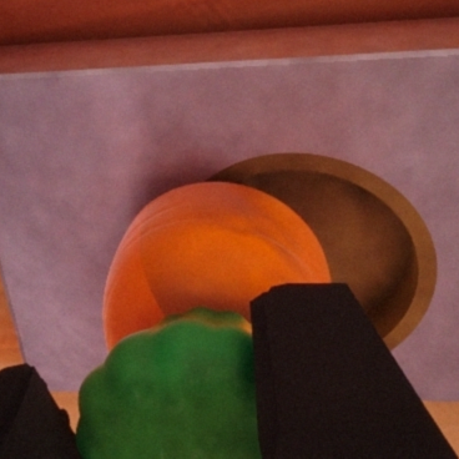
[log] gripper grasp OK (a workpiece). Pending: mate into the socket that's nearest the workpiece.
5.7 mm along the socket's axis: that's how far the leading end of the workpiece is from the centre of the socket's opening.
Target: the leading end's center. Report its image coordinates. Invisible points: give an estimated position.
(219, 281)
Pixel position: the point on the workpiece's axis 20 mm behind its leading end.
(209, 344)
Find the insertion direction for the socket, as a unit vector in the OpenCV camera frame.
[0.14, -0.45, 0.88]
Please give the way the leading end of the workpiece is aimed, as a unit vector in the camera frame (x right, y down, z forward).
[0.12, -0.31, 0.94]
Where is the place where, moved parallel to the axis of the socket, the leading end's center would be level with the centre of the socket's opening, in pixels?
(222, 262)
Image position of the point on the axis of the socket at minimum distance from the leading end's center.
(295, 293)
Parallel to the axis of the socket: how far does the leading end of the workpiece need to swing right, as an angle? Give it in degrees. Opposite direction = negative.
1
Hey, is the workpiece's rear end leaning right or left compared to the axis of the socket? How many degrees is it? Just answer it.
1° right
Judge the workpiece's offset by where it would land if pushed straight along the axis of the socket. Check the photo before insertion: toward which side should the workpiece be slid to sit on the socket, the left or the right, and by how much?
The right, 13 mm
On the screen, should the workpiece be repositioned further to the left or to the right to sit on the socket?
It should be repositioned further to the right.
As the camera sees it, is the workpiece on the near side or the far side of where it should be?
the near side
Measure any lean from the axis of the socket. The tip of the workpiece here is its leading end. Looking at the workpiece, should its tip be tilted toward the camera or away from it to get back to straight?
toward
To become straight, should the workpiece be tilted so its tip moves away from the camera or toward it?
It should be tilted so its tip moves toward the camera.
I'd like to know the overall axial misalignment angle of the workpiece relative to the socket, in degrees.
9
